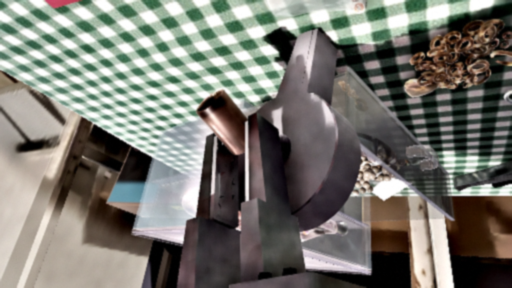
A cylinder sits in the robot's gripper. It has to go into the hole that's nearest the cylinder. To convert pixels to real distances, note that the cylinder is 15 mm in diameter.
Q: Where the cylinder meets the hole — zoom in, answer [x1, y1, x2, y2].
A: [150, 80, 300, 230]
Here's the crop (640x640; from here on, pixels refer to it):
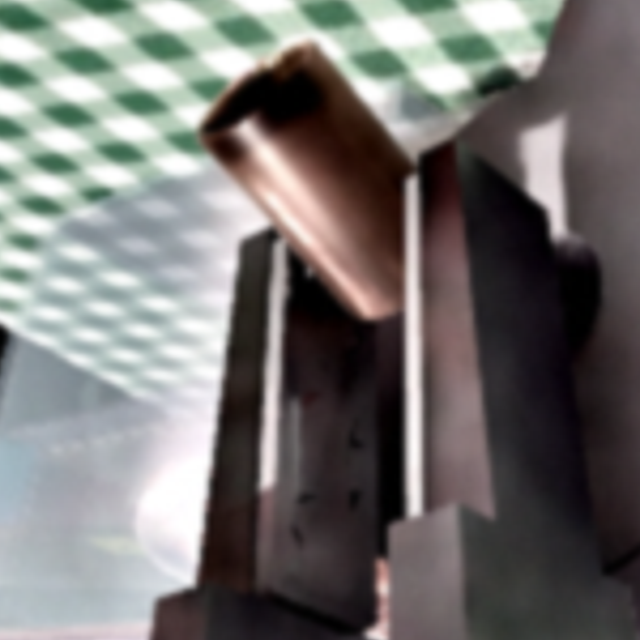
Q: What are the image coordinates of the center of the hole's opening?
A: (533, 309)
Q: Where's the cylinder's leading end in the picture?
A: (411, 272)
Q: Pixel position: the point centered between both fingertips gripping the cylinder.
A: (392, 232)
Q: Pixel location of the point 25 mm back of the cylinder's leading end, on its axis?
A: (258, 92)
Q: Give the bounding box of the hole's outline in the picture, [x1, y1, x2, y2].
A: [470, 231, 602, 390]
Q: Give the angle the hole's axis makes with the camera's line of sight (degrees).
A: 47°
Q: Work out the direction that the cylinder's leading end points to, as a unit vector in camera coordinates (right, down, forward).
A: [0.58, 0.70, 0.42]
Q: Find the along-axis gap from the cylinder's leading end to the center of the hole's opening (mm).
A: 12.0 mm
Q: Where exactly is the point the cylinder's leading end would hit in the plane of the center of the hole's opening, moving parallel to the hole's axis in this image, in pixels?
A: (487, 314)
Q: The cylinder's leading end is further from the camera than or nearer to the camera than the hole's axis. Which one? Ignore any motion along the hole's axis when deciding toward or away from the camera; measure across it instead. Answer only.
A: Further
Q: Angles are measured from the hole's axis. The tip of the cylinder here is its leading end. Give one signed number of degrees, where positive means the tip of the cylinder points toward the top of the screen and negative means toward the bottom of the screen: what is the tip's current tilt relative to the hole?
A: -19
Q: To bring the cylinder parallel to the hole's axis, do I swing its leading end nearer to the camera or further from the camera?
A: Further
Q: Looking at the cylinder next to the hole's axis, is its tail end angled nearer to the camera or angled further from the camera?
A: Further
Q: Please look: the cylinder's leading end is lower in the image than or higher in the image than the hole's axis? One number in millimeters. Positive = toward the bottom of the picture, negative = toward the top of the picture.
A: 2.9
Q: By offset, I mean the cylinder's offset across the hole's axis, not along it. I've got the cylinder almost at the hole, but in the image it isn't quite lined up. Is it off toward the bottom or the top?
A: bottom
